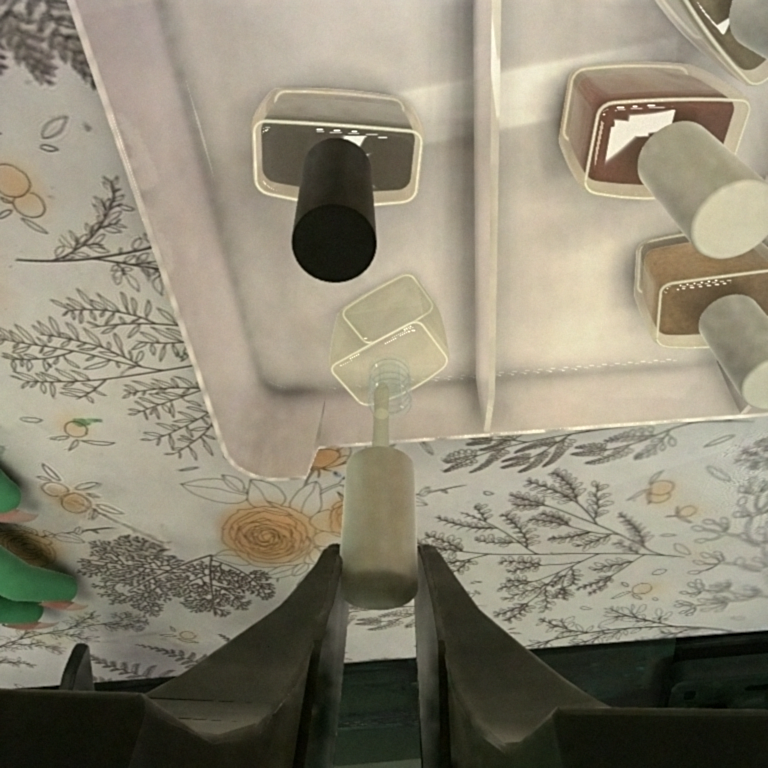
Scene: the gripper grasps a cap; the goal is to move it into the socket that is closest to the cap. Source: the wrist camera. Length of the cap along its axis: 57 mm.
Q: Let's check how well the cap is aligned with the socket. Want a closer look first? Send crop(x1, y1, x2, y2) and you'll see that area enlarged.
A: crop(290, 320, 460, 490)
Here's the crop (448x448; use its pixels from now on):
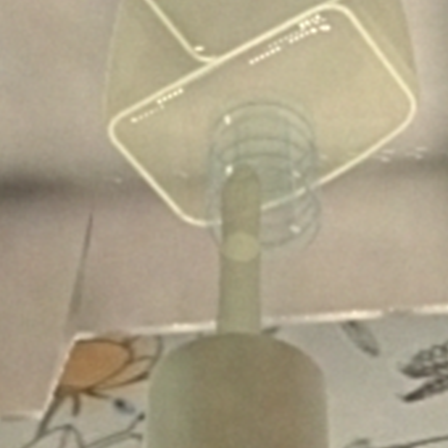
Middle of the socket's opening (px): (264, 225)
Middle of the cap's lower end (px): (241, 171)
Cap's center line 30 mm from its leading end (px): (237, 419)
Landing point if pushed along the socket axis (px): (241, 168)

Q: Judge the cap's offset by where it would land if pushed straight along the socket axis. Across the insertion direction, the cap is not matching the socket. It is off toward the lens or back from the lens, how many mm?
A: Toward the lens, 7 mm.

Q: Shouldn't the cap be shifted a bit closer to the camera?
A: No
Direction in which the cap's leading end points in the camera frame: [0.01, -0.69, 0.73]

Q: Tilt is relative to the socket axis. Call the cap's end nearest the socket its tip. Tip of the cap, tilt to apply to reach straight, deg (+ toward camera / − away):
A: -4.3°

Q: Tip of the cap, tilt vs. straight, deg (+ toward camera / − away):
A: 4.3°

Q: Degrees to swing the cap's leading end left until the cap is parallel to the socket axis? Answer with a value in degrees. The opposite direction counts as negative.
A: 1.2
